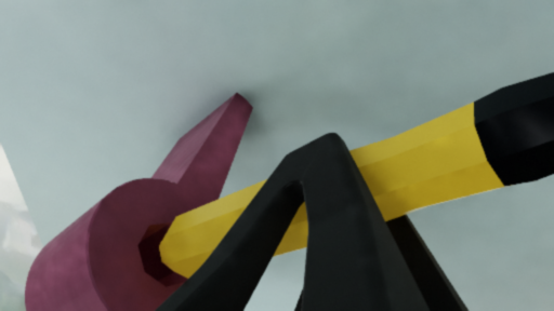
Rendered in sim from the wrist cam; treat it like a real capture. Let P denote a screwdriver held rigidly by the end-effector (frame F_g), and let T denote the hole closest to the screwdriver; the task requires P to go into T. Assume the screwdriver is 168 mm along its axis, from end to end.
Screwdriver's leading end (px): (175, 251)
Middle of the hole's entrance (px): (168, 253)
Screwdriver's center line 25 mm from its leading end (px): (230, 232)
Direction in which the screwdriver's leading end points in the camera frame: [-0.73, 0.33, 0.61]
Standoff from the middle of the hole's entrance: 1.0 mm
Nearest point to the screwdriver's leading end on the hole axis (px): (170, 252)
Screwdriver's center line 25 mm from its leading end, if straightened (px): (226, 222)
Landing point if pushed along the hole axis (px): (173, 252)
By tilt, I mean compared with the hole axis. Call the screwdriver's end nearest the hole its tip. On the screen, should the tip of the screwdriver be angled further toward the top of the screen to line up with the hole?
No
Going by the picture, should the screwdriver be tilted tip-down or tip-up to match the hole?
tip-down
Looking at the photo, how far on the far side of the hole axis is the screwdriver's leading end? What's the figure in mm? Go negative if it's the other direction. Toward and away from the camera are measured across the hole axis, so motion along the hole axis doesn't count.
1.8
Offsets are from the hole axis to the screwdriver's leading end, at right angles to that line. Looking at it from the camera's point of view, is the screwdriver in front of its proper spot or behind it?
behind
